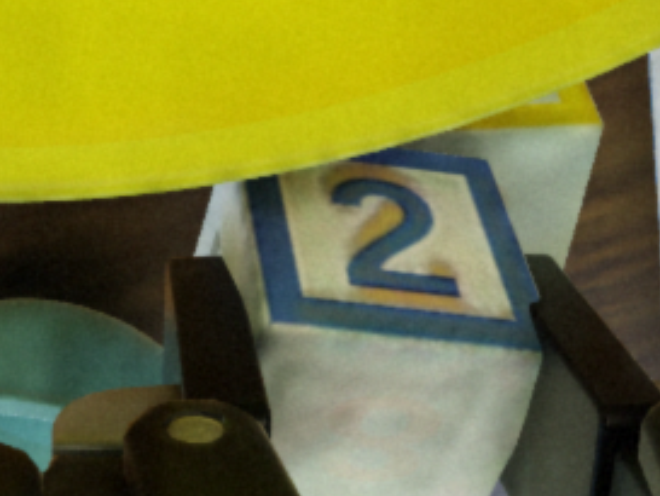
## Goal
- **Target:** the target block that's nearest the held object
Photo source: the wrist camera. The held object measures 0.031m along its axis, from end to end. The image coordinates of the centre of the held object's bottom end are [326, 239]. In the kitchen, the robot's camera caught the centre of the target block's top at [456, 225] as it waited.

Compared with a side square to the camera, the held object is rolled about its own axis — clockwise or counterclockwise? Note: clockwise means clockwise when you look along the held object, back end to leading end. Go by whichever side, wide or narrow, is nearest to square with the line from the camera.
clockwise
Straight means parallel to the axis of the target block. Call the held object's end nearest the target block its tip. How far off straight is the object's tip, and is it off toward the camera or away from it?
2.9°, away from the camera
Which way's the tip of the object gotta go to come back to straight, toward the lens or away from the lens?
Toward
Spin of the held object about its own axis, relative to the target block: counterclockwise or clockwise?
clockwise
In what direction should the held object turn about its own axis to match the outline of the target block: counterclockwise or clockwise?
counterclockwise
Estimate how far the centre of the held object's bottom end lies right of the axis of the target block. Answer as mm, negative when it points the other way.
-14.8
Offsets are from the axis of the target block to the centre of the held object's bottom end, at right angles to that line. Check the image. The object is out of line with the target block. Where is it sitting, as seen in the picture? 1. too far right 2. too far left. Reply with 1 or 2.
2
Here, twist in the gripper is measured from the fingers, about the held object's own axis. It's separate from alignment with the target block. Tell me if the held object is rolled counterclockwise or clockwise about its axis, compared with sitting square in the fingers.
clockwise
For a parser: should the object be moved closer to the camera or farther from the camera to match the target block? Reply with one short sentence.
It should be moved farther from the camera.
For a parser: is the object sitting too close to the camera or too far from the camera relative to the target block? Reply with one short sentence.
It is too close to the camera.
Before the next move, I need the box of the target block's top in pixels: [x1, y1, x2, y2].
[320, 123, 608, 316]
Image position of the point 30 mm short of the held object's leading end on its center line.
[369, 439]
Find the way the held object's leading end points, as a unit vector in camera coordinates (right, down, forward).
[-0.03, -0.65, 0.76]
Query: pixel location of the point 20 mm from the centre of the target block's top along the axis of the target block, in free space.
[496, 355]
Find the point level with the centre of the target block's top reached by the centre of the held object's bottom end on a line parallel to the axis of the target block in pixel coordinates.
[323, 224]
